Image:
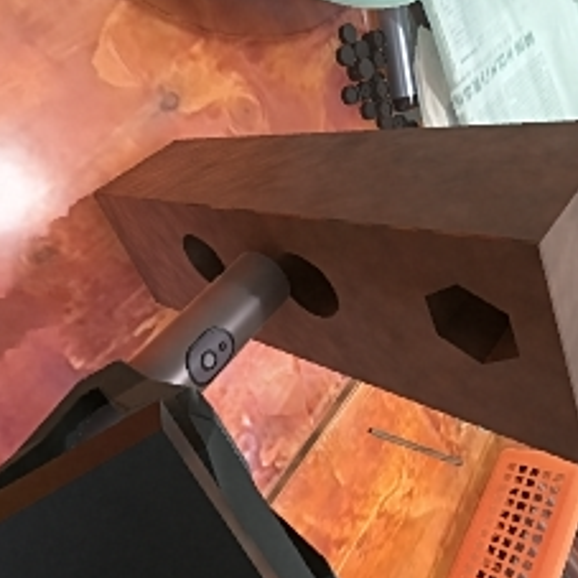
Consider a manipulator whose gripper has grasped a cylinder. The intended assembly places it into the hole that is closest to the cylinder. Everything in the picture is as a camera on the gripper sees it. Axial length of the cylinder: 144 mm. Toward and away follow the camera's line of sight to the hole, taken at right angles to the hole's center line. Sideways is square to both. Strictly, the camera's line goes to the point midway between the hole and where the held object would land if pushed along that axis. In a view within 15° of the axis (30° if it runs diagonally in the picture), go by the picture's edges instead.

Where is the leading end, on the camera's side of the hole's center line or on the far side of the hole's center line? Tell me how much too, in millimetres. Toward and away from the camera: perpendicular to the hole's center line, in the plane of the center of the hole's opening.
Far side, 9.7 mm
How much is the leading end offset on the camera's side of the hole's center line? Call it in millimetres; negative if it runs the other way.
-9.7
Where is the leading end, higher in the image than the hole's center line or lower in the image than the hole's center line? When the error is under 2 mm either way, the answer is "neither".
Higher
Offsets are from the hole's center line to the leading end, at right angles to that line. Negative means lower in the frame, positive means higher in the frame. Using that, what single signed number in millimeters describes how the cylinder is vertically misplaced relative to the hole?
+12.1 mm
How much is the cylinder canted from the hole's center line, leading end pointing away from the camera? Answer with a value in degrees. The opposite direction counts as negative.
6.1
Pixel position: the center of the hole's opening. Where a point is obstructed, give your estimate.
[306, 285]
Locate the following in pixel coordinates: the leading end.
[264, 277]
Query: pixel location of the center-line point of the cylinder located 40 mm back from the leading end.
[188, 354]
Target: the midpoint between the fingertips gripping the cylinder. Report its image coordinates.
[127, 402]
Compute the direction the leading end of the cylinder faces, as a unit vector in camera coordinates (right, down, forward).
[0.58, -0.53, 0.62]
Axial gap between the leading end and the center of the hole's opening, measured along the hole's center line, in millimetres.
4.8 mm
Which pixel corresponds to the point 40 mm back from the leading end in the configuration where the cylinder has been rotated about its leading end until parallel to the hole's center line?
[180, 352]
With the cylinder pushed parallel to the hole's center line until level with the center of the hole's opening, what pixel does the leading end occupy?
[273, 269]
